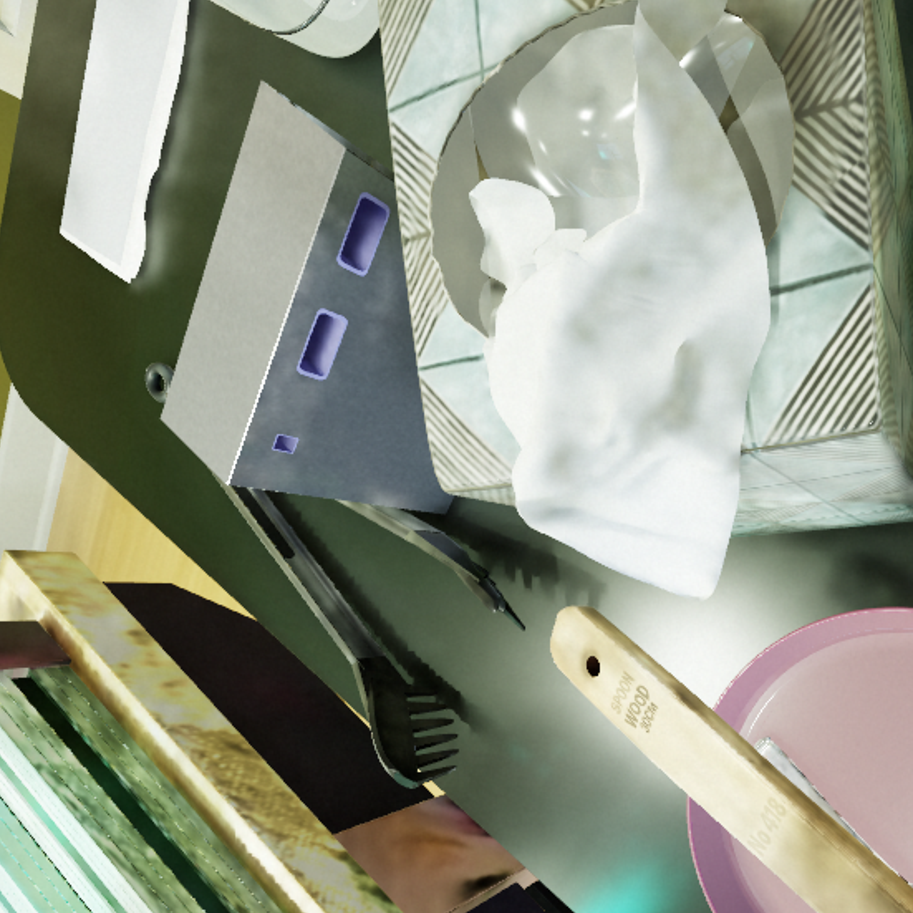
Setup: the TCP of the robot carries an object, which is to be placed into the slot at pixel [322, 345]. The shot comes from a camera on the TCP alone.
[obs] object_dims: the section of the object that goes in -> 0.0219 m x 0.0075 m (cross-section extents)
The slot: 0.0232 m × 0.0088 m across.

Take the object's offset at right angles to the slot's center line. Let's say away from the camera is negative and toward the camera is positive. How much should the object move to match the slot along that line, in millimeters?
-14.0 mm

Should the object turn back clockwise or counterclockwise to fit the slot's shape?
clockwise

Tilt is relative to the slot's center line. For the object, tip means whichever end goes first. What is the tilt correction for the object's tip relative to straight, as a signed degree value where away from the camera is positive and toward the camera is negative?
-15°

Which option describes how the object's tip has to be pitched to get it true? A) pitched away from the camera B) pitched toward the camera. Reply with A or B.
B

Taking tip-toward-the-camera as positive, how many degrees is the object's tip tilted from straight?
-15 degrees
